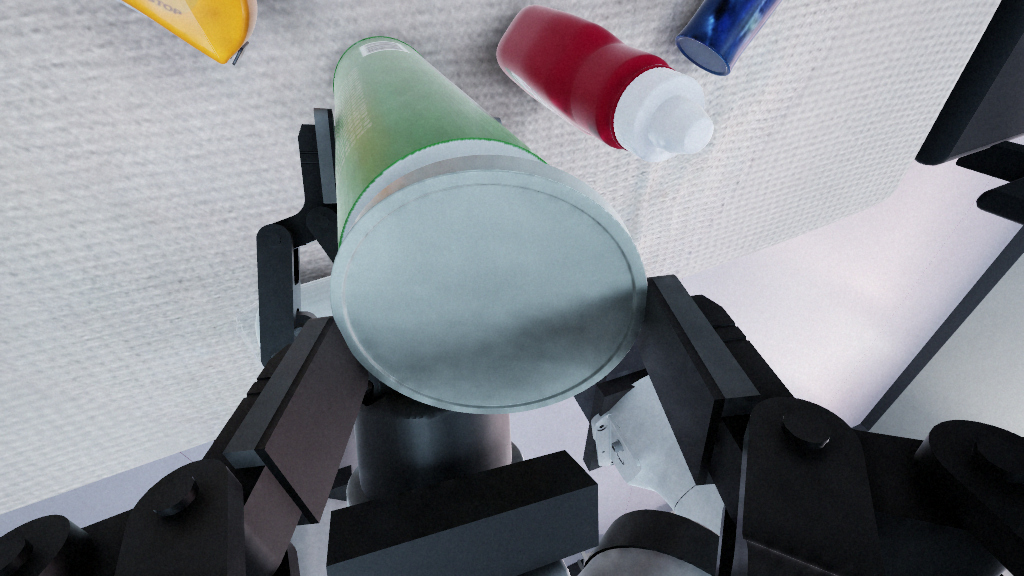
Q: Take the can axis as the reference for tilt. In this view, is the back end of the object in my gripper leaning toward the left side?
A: Yes

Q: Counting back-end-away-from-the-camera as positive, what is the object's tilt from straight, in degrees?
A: -7.1 degrees

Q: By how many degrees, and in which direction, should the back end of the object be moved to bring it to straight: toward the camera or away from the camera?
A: 7.1°, away from the camera

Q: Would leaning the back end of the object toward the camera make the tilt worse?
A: Yes

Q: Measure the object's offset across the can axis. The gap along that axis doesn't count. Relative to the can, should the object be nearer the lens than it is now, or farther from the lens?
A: Farther

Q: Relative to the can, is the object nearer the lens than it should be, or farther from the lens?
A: Nearer

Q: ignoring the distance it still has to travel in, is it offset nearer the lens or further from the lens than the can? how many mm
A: nearer the lens, 1.0 mm

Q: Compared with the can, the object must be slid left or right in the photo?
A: Left

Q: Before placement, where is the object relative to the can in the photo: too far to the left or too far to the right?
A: It's too far to the right.
